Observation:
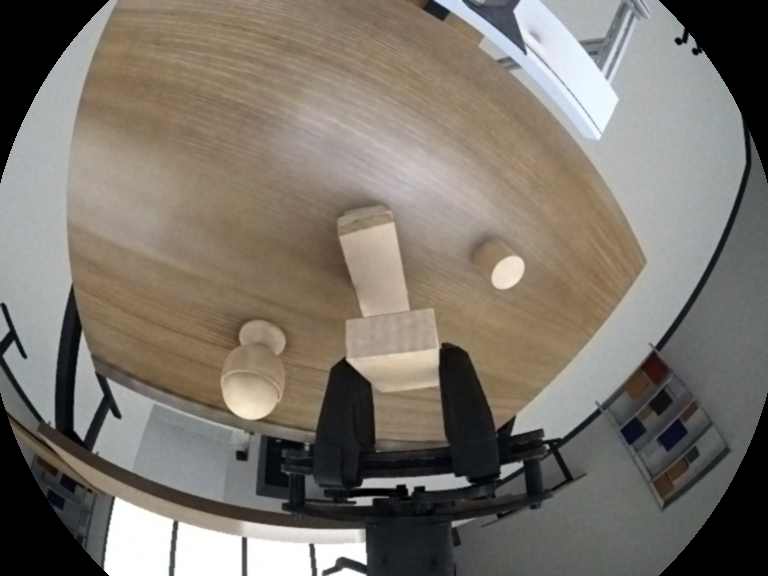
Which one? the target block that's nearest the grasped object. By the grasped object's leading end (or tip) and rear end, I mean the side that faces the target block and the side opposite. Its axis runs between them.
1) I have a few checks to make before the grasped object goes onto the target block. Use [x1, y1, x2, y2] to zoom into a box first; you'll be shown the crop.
[270, 150, 590, 470]
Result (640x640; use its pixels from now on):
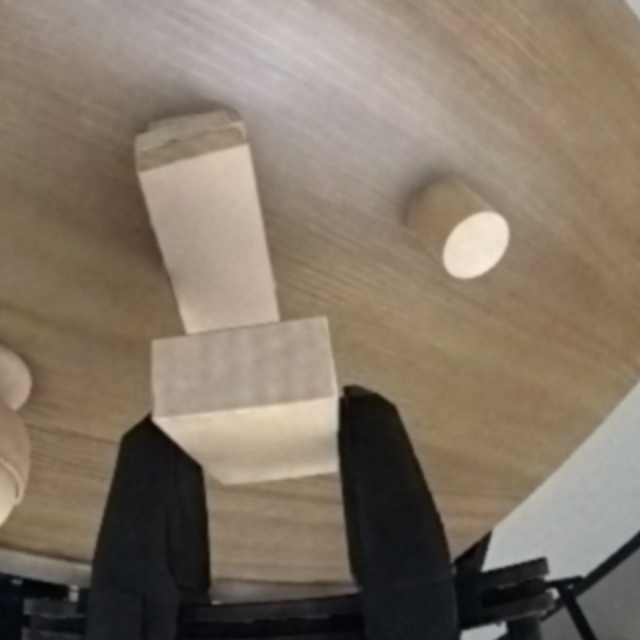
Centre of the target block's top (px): (215, 254)
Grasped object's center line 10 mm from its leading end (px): (264, 432)
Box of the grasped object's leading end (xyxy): [150, 313, 330, 431]
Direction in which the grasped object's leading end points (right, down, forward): [-0.06, -0.84, 0.53]
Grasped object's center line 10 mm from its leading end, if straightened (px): (270, 421)
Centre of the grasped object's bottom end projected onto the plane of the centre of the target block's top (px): (224, 268)

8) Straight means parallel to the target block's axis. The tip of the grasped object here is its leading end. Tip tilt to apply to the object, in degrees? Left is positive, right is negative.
+11°

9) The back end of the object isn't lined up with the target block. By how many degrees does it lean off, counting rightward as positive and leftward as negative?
-11°

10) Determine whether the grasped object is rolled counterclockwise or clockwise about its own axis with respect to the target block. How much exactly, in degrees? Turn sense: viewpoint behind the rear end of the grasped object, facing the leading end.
Counterclockwise, 3 degrees

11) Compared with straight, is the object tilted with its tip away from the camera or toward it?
It's tilted with its tip toward the camera.

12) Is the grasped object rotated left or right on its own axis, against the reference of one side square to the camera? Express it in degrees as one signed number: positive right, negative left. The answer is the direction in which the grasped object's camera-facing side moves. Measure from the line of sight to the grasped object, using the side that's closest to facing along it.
-6

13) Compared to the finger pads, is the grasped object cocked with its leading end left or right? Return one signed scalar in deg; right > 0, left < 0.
-1

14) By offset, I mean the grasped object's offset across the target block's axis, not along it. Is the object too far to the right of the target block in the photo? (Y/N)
Y

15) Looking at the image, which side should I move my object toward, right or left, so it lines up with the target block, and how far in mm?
Left, 1.3 mm

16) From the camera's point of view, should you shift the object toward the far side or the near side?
The near side
